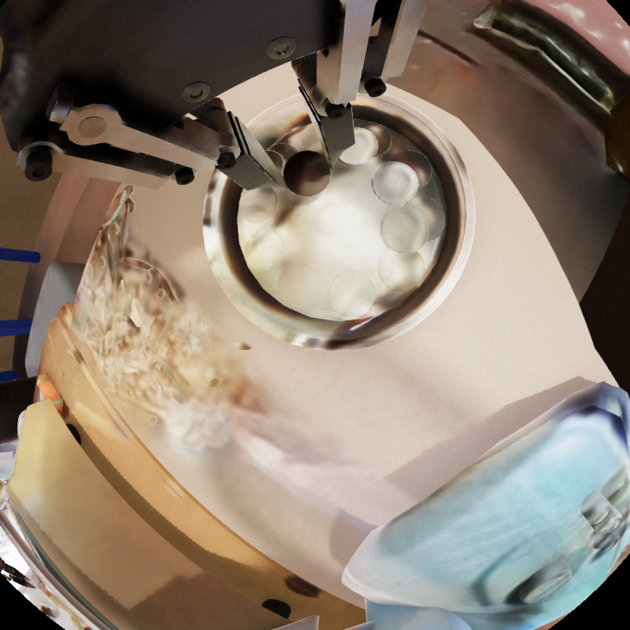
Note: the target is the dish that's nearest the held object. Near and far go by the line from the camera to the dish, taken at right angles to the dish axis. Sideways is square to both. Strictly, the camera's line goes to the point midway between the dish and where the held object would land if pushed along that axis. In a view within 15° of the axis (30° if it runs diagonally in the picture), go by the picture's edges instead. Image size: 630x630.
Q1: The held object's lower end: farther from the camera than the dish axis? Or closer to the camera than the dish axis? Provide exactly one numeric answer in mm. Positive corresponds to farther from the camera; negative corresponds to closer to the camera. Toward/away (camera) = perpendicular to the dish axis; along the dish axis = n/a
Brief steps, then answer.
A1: Bottom at (307, 173), dish at (329, 201)
Gap along the axis ≈ 3.5 mm
Pushed straight in, it lands at (308, 176)
Its miss has a component of 31.8 px farther from the camera
Scale that way ≈ 1.77 px/mm
Offset = 31.8 / 1.77 = 18.0 mm
Answer: +18.0

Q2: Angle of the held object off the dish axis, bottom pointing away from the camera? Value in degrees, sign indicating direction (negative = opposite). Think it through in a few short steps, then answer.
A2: If it were straight, the held object would be seen about 27° from end-on
It's seen about 17° from end-on
Its upper end leans 27 - 17 = 10° closer to the camera, so its bottom points farther from the camera
Answer: +10
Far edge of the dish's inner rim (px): (273, 111)
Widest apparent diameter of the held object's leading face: 48 px
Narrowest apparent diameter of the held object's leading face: 45 px
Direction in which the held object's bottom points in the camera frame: [0.15, -0.14, 0.98]
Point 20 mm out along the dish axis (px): (321, 187)
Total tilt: 10 degrees
